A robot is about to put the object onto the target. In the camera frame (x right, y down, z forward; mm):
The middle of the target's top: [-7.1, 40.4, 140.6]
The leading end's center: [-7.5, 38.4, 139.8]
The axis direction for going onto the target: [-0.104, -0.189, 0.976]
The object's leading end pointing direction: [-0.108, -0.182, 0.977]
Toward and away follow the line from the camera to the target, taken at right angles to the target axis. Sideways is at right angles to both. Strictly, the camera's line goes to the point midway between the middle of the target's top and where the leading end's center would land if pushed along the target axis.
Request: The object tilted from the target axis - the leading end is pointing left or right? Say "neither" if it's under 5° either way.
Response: neither
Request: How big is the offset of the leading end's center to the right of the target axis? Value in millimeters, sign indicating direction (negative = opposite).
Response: -0.2
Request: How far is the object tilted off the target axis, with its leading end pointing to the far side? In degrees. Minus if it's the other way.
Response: 0.4
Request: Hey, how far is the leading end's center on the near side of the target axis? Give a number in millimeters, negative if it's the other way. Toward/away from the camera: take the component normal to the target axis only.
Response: 2.1
